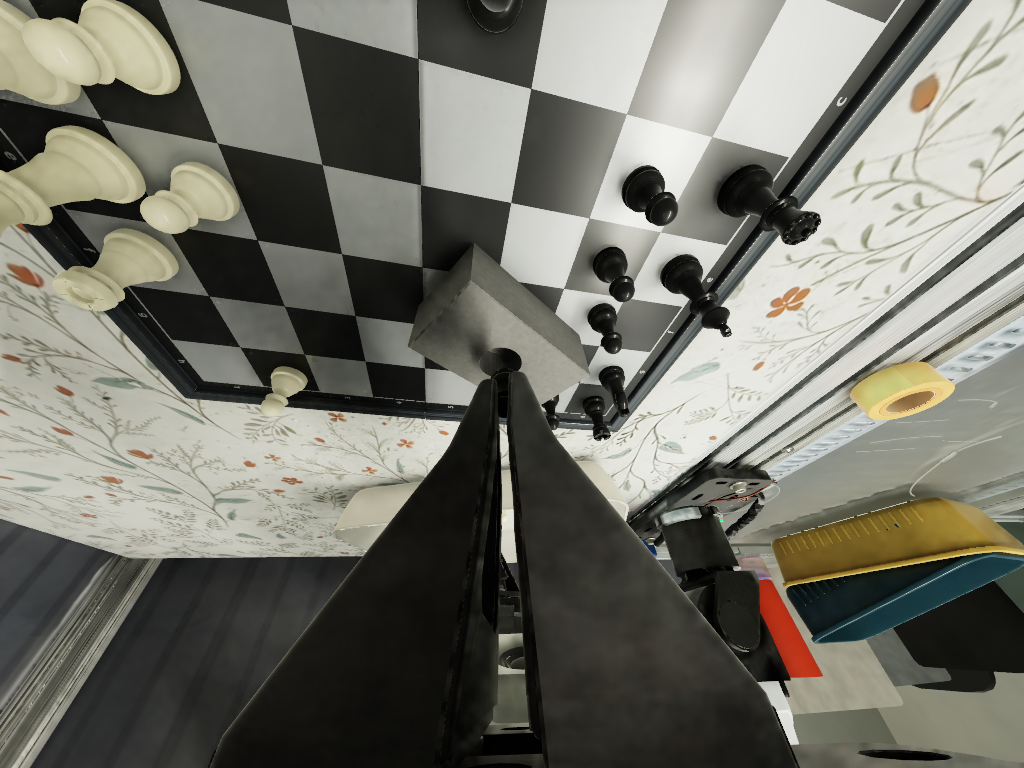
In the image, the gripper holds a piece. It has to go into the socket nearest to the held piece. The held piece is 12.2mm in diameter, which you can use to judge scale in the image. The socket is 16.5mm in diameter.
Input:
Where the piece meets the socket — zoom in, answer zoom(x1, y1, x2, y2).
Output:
zoom(430, 320, 590, 480)
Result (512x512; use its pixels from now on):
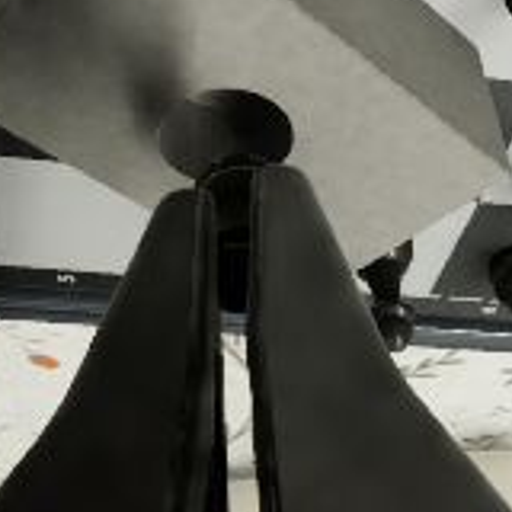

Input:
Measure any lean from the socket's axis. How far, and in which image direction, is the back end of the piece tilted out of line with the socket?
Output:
2° to the left

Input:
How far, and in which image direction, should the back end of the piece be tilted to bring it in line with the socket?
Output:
2° to the right

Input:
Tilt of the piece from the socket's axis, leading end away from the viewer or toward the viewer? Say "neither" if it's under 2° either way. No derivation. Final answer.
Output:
away

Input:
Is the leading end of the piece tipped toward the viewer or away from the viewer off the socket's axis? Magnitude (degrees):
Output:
28° away

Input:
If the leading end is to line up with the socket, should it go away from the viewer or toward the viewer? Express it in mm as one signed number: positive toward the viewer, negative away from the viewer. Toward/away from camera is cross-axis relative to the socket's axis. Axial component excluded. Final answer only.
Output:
0.5

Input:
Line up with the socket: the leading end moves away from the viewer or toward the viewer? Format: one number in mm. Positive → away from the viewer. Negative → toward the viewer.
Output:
-0.5

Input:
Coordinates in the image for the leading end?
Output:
[243, 203]

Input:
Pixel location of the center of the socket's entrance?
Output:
[225, 139]

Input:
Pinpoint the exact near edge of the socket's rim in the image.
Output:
[223, 88]

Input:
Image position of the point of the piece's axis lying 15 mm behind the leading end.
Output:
[241, 256]

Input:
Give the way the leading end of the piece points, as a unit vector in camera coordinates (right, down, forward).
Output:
[-0.01, -0.36, 0.93]

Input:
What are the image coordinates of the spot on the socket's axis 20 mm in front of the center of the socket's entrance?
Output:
[228, 270]

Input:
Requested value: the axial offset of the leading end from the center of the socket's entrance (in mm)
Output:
9.9

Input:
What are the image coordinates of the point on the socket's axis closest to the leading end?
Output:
[226, 200]

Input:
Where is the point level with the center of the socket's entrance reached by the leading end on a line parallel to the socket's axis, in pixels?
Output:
[241, 141]

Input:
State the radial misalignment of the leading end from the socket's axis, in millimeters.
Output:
1.9

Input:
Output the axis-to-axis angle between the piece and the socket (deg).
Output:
28
